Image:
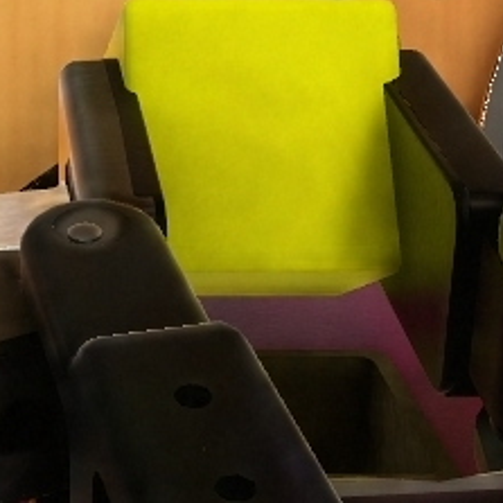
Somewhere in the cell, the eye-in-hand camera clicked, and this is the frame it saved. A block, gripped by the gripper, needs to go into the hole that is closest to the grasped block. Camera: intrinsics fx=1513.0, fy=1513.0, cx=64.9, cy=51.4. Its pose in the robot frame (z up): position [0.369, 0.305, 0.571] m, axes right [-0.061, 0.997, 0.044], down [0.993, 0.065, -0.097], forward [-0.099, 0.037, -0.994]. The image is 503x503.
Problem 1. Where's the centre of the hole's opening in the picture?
[267, 409]
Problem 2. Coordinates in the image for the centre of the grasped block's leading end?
[246, 285]
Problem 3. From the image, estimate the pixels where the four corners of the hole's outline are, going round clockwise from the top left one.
[121, 354], [371, 356], [441, 474], [142, 473]
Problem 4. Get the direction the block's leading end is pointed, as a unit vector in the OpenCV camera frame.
[0.01, 0.97, -0.25]
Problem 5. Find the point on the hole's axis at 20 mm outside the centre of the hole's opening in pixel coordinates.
[276, 245]
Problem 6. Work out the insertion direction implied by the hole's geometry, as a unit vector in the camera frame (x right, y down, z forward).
[-0.02, 0.98, 0.19]
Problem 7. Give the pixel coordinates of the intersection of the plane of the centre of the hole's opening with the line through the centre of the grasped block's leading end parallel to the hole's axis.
[239, 432]
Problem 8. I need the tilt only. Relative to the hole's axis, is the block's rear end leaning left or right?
Left
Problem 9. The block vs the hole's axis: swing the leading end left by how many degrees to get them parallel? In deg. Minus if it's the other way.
5.1
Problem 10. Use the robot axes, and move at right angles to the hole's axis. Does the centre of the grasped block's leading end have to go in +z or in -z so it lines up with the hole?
-z
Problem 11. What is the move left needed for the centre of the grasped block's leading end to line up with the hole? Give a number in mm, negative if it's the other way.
-3
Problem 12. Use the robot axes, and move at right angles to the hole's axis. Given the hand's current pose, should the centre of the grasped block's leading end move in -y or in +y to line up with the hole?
+y
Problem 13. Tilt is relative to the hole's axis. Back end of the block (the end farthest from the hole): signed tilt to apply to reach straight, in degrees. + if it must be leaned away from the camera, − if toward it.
-25.1°
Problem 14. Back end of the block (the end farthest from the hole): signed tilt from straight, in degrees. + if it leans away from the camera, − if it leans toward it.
25.1°
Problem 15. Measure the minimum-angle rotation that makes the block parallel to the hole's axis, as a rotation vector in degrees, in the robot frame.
[-1, 26, -1]
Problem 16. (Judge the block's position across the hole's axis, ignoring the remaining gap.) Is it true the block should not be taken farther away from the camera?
No
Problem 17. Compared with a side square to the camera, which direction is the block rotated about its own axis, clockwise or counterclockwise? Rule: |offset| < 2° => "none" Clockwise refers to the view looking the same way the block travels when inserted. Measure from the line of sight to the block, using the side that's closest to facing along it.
Counterclockwise
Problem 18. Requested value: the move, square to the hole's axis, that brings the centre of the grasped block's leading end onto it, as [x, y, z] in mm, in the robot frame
[-2.0, 4.1, -5.9]
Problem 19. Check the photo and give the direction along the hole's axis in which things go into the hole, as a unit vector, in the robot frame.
[0.96, 0.05, -0.29]
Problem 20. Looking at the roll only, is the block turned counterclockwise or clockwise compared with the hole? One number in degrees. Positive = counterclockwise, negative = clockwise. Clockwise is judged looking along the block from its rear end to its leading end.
2.0
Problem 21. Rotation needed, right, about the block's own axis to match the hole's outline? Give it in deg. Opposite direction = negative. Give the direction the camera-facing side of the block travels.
-2.0
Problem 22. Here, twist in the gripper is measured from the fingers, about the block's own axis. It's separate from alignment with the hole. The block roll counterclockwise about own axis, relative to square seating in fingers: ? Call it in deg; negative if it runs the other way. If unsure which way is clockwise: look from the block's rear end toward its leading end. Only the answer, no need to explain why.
1.4
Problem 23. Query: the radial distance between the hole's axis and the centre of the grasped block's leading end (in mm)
7
